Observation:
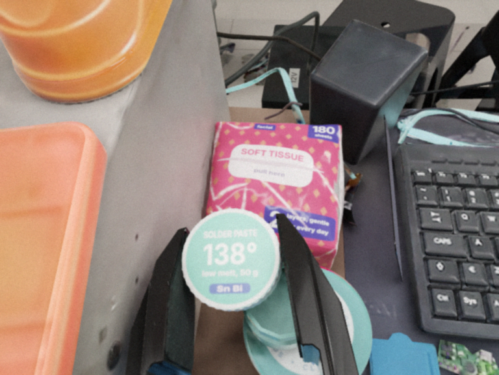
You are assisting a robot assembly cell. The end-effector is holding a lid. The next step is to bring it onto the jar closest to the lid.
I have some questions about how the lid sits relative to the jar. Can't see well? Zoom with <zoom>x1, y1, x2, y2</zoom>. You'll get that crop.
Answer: <zoom>110, 95, 390, 375</zoom>
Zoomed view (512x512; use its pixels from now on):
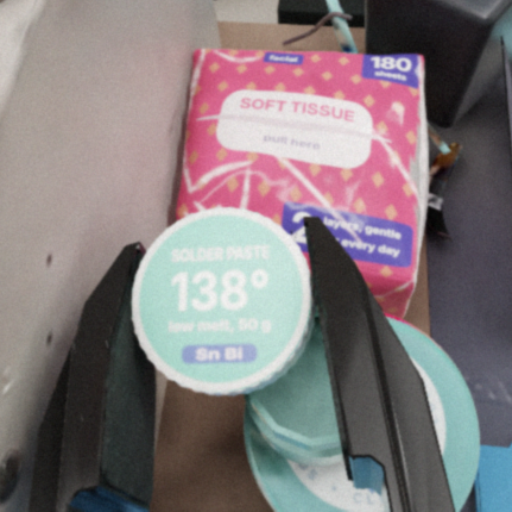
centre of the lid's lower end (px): (230, 304)
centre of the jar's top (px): (315, 368)
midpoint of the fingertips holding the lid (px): (222, 234)
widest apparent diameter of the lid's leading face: 176 px
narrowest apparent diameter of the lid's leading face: 168 px
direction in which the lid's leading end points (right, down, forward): [0.13, 0.35, 0.93]
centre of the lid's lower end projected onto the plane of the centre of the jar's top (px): (235, 321)
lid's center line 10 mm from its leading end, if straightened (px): (225, 287)
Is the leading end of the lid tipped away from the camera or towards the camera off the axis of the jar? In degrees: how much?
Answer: 10 degrees away
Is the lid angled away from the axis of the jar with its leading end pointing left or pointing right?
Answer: right
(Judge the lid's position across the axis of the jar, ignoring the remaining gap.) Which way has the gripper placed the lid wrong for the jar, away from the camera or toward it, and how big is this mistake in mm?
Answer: Away from the camera, 13.4 mm.
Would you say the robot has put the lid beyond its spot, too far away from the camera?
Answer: Yes
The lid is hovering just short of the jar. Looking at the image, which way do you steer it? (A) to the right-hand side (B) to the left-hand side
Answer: A
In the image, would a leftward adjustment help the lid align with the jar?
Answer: No
